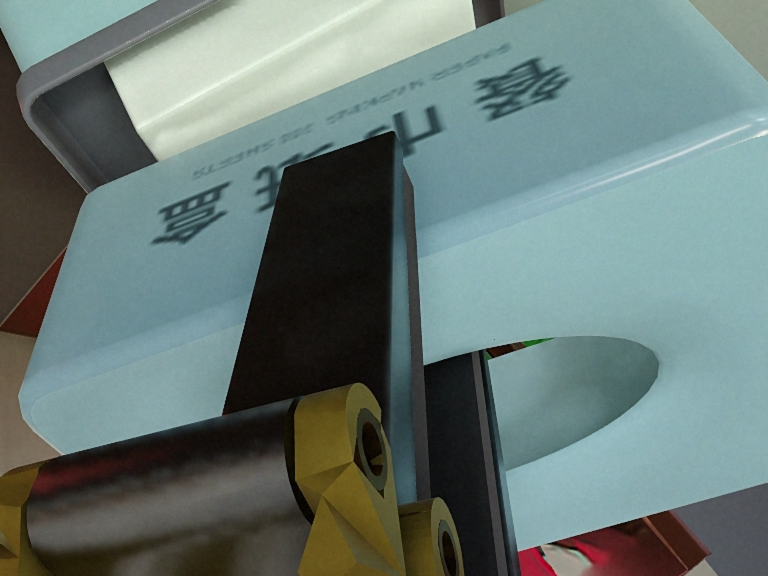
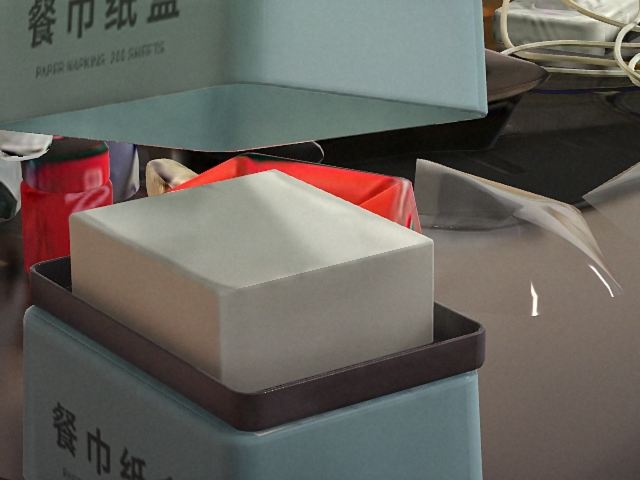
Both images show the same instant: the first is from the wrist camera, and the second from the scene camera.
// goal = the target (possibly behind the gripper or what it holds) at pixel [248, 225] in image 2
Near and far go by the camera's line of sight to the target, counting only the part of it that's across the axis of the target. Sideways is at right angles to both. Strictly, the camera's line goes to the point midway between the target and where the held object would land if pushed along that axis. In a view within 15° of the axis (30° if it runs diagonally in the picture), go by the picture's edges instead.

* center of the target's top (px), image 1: (351, 157)
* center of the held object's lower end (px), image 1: (417, 251)
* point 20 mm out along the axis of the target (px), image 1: (380, 194)
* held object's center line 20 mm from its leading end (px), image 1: (426, 295)
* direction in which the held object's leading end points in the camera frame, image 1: [-0.08, -0.64, 0.76]
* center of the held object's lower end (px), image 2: (229, 121)
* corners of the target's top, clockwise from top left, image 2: (66, 212), (275, 167), (436, 238), (216, 293)
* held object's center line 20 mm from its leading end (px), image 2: (230, 65)
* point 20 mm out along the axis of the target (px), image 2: (247, 172)
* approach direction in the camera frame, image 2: [0.01, 0.94, 0.34]
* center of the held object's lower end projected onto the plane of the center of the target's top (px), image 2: (231, 229)
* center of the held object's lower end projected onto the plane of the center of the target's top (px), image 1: (357, 172)
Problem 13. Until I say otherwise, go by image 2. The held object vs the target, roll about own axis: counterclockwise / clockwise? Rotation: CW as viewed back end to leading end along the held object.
counterclockwise
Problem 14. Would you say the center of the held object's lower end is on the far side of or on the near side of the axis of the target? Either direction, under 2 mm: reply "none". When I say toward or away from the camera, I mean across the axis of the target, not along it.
near side
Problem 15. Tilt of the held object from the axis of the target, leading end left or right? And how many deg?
2.1° left
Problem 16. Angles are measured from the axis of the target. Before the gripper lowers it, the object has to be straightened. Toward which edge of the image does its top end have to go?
Left
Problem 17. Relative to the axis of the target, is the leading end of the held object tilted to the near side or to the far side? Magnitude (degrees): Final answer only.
24.2° to the near side
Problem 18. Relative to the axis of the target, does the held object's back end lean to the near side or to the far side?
far side
